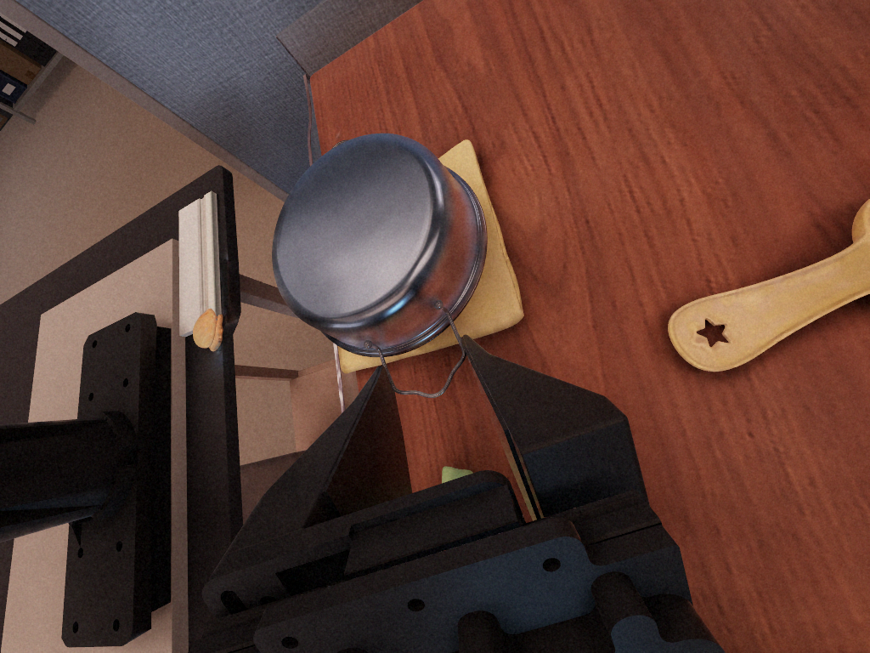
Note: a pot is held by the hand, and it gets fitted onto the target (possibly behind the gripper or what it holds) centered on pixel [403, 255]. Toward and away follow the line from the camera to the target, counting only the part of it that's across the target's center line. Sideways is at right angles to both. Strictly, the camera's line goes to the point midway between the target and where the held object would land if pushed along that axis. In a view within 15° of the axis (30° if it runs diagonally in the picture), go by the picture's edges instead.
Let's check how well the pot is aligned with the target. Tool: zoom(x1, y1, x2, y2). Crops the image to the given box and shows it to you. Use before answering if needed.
zoom(160, 10, 660, 510)
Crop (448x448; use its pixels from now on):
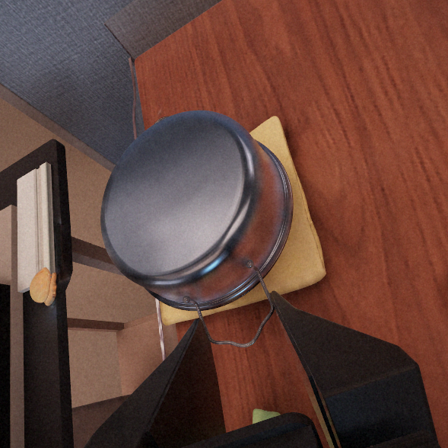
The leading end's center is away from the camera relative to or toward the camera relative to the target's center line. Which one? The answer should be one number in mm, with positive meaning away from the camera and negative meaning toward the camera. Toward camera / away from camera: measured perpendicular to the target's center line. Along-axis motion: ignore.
-6.3
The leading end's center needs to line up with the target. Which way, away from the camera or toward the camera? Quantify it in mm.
6.3 mm away
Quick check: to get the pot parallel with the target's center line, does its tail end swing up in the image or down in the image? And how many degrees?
1° down
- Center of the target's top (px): (217, 219)
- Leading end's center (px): (203, 219)
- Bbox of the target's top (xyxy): [141, 114, 324, 323]
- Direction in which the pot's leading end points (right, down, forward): [0.37, 0.20, 0.91]
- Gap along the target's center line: 19.7 mm
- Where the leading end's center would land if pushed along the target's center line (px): (219, 231)
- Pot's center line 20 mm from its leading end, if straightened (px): (182, 203)
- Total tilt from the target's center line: 1°
